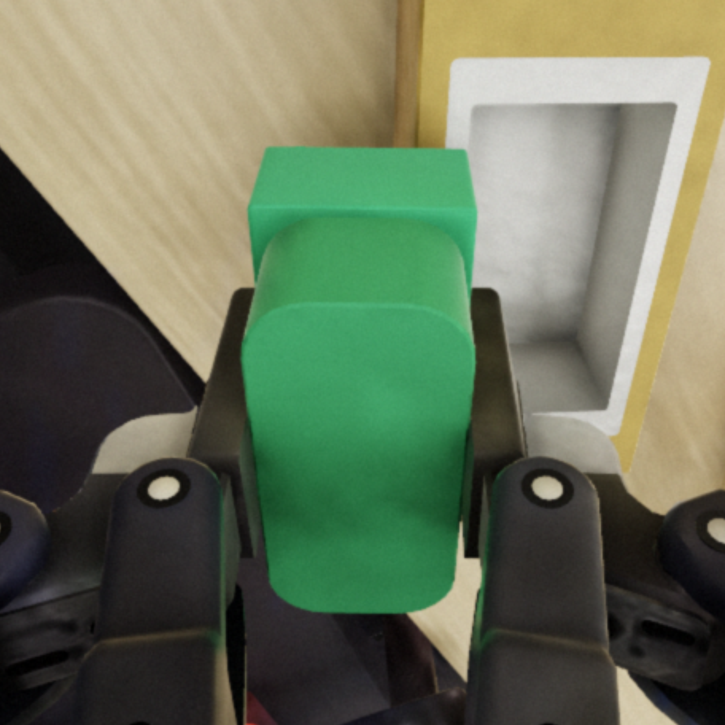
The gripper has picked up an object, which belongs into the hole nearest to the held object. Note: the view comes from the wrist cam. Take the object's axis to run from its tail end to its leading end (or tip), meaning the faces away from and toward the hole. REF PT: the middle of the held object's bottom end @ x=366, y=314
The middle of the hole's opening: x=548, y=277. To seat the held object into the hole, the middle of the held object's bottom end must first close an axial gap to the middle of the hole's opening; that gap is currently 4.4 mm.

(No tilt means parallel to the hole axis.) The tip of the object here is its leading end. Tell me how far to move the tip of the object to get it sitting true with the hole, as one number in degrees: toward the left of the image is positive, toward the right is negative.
5°
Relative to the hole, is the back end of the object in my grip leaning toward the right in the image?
No
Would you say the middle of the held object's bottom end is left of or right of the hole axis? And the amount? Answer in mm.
32.6 mm left
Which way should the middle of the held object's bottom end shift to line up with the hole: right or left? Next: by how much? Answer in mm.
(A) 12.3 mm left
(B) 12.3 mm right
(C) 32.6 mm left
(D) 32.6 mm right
D
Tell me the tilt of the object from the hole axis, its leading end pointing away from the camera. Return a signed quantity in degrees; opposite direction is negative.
0
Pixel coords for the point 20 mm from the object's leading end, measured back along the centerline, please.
x=363, y=390
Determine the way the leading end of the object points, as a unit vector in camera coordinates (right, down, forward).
[0.01, -0.59, 0.81]
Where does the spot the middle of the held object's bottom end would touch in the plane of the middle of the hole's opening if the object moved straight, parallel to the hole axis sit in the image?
x=365, y=299
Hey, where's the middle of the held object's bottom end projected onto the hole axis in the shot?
x=554, y=291
